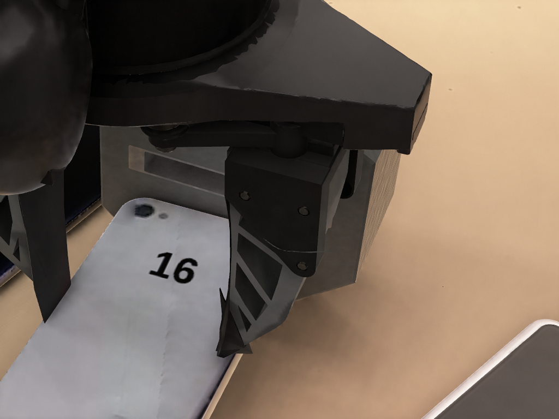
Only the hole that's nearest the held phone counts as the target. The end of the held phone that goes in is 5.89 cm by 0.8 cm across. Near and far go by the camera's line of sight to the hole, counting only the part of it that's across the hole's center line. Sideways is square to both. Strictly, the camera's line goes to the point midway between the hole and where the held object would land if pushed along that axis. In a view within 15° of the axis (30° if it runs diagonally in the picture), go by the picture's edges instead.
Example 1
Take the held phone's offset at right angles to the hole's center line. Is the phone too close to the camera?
No.

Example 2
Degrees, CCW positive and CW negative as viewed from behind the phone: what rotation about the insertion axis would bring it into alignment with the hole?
-2.7°

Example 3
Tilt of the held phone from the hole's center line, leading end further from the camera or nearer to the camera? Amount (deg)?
0.2° further

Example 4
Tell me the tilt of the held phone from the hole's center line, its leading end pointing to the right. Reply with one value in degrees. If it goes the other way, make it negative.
+0.7
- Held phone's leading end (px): [212, 222]
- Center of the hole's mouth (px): [229, 186]
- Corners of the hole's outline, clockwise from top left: [144, 151], [317, 202], [314, 222], [144, 171]
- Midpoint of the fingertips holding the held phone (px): [142, 339]
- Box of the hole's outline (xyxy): [144, 151, 317, 222]
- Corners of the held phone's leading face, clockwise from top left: [141, 194], [285, 233], [284, 251], [142, 212]
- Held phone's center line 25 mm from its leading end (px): [183, 272]
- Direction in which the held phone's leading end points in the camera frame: [0.34, -0.62, 0.71]
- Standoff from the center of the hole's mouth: 2.4 mm
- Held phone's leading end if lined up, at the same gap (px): [226, 191]
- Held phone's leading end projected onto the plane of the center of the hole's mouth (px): [215, 218]
